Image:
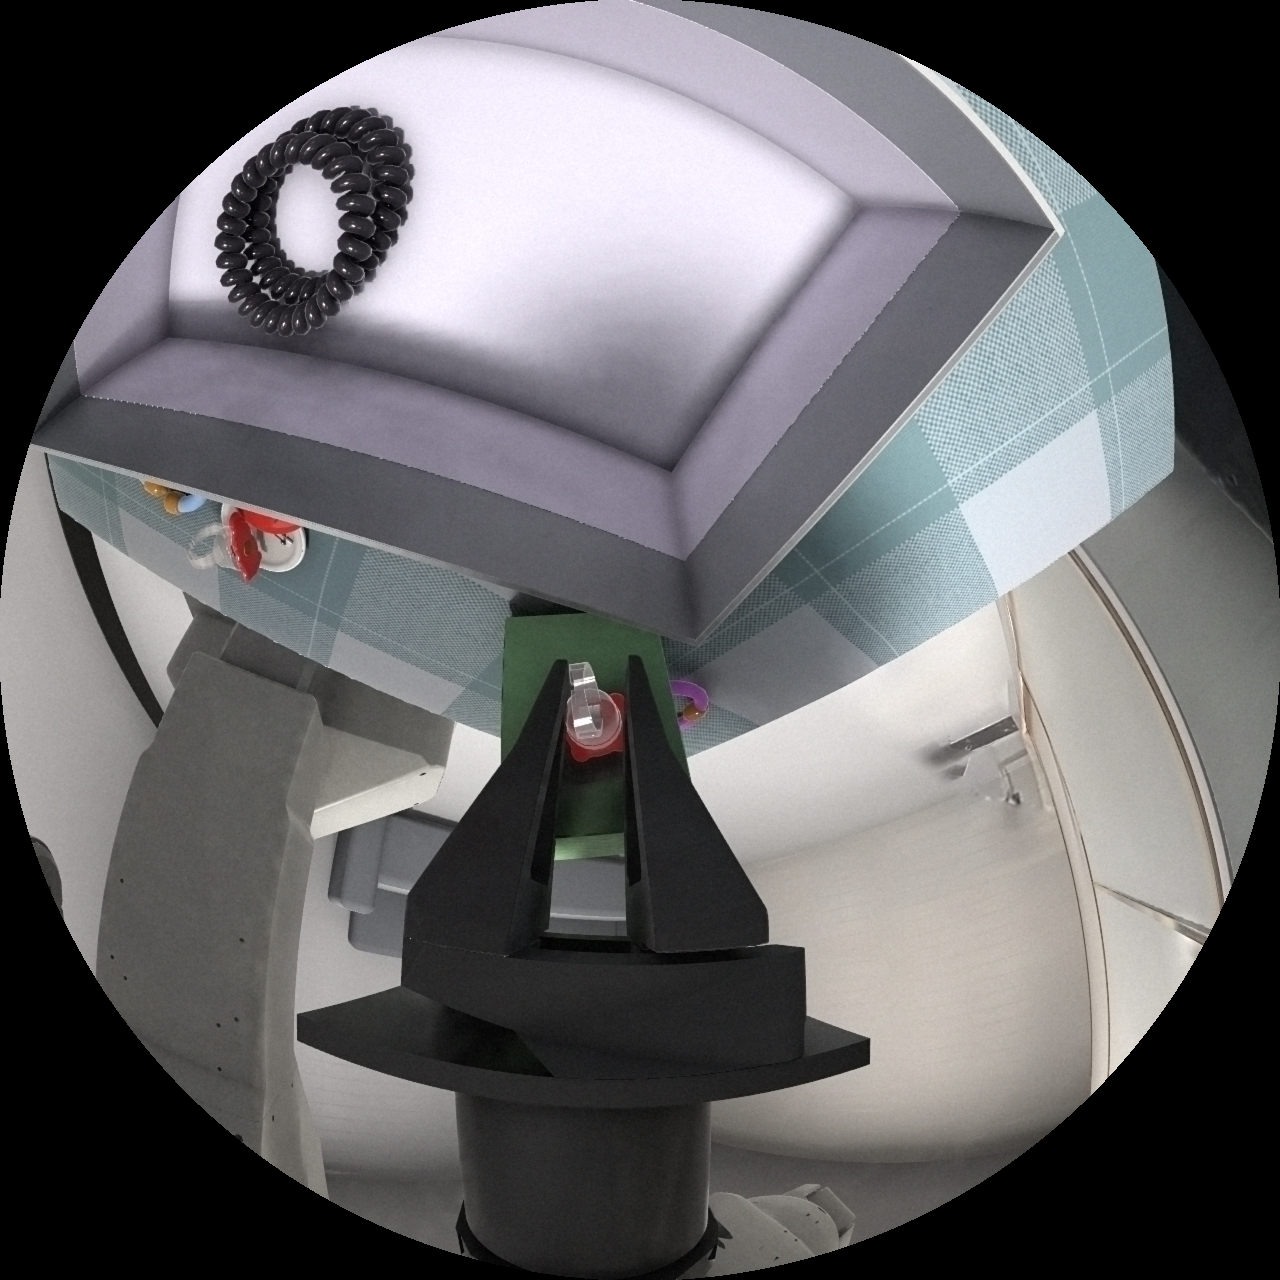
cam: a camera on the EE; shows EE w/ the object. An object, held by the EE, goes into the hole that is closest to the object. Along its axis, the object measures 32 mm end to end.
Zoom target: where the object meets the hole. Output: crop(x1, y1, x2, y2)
crop(540, 620, 710, 790)
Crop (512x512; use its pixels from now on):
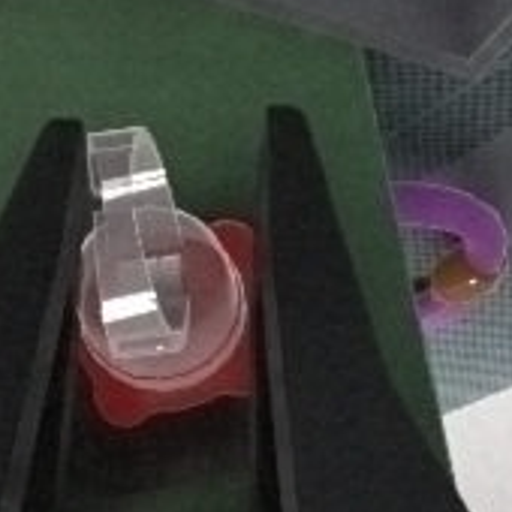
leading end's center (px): [170, 321]
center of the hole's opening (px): [173, 341]
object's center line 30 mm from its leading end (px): [118, 206]
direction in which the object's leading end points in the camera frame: [0.06, 0.49, 0.87]
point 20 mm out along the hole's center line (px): [176, 246]
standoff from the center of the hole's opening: 4.2 mm
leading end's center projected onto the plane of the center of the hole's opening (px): [169, 339]

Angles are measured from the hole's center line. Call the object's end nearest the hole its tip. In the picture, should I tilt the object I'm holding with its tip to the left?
Yes

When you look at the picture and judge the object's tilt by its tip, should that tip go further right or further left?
The tip should go further left.

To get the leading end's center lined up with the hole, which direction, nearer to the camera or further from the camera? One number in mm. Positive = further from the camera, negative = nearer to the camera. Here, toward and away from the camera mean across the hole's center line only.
-0.2

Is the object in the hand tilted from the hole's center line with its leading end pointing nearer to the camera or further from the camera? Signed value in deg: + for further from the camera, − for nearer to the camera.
9

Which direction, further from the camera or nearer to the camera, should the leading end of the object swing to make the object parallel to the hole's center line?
nearer
